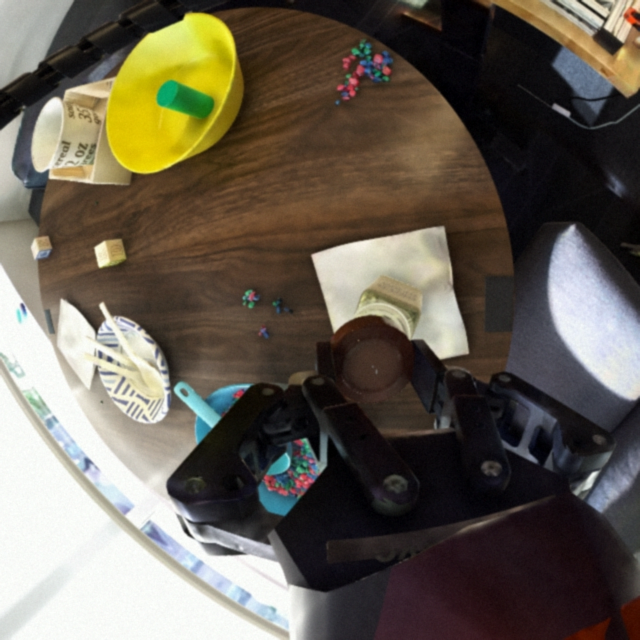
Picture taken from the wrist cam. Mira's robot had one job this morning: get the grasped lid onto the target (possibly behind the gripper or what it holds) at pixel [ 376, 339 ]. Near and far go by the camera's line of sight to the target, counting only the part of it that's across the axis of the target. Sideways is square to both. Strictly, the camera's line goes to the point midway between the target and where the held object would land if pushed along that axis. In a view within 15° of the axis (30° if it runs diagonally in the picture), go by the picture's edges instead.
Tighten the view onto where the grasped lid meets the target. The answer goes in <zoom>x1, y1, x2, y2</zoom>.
<zoom>320, 300, 450, 430</zoom>
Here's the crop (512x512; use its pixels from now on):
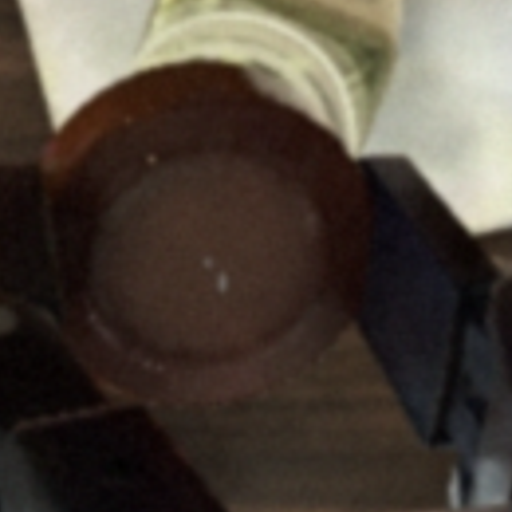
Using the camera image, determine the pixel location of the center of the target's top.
(222, 157)
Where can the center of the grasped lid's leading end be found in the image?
(193, 219)
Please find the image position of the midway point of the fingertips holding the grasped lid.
(191, 227)
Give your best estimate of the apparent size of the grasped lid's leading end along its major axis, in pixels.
335
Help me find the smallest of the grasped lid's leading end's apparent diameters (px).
299
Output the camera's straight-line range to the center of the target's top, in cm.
19.7 cm
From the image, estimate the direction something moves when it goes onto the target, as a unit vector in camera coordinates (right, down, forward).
[0.31, -0.26, 0.91]
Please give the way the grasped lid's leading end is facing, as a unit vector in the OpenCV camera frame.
[-0.02, -0.33, 0.94]
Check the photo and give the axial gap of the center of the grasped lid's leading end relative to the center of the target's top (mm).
25.9
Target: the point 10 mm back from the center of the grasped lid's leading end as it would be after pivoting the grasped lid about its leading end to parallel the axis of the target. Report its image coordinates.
(179, 248)
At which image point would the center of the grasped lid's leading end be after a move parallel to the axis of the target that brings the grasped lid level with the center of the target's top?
(223, 158)
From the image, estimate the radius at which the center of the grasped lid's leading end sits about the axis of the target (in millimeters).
0.2
